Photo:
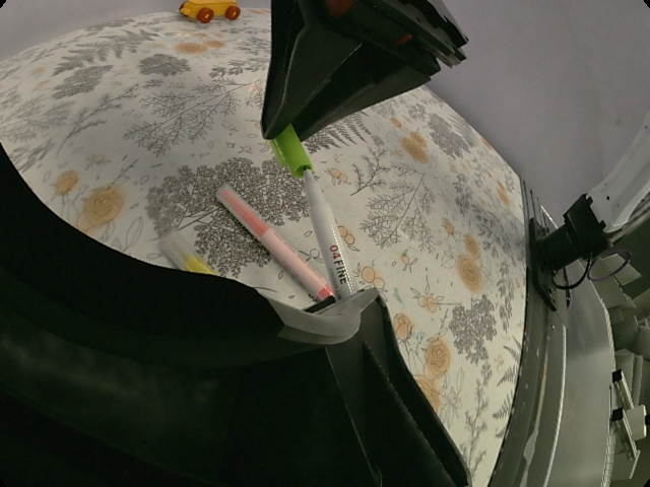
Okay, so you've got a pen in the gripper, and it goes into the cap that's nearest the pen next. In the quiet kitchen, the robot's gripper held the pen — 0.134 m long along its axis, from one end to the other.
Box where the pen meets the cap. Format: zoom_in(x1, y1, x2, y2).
zoom_in(260, 100, 370, 210)
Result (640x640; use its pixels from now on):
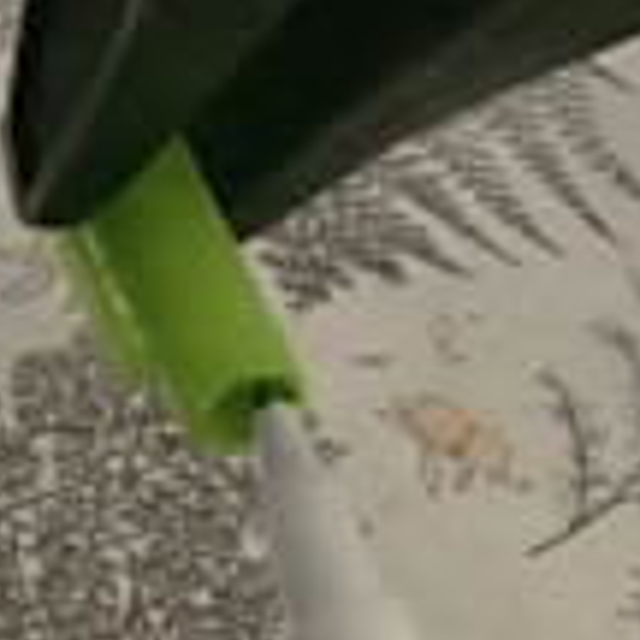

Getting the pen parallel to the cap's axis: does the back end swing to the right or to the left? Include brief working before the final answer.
Leading end at (262, 380)
20 mm back along its center line: (330, 587)
If it were straight, that would be at (359, 570)
The difference has a component of 33.1 px to the left
At about 13.04 px/mm, that's 33.1 / 13.04 = 2.5 mm
Its back end leans asin(2.5 / 20) = 7° that way, so its leading end points to the right
Final answer: right

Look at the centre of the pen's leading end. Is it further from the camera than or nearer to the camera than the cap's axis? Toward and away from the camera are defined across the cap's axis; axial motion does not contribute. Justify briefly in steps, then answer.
Leading end at (262, 380), cap at (249, 412)
Gap along the axis ≈ 0.5 mm
Pushed straight in, it lands at (260, 376)
Its miss has a component of 27.7 px nearer to the camera
Scale that way ≈ 6.8 px/mm
Offset = 27.7 / 6.8 = 4.1 mm
Final answer: nearer
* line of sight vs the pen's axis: 57 degrees
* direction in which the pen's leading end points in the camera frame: [-0.29, -0.91, 0.28]
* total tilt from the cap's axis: 8 degrees
